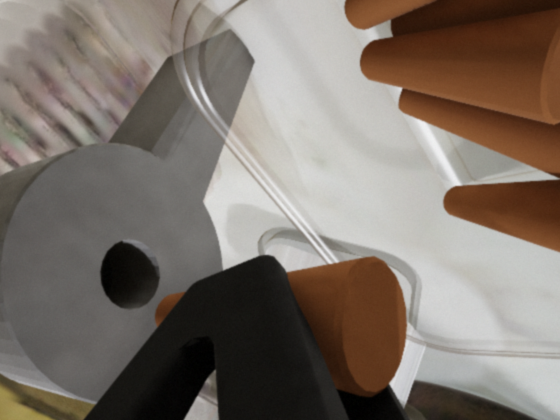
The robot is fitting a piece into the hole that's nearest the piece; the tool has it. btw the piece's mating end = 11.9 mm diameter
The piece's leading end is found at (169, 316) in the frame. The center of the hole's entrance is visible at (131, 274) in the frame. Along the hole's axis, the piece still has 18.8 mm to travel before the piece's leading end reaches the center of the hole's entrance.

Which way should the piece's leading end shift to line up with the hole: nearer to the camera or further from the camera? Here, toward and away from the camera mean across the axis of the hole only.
further
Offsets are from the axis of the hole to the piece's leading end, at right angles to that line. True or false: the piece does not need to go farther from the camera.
False
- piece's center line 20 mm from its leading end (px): (255, 320)
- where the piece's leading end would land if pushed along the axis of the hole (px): (109, 312)
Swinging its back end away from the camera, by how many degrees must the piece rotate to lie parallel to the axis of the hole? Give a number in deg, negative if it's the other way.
-1
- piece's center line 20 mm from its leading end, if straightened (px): (254, 321)
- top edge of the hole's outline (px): (132, 239)
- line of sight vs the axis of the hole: 34°
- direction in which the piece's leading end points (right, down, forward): [-0.75, 0.01, 0.67]
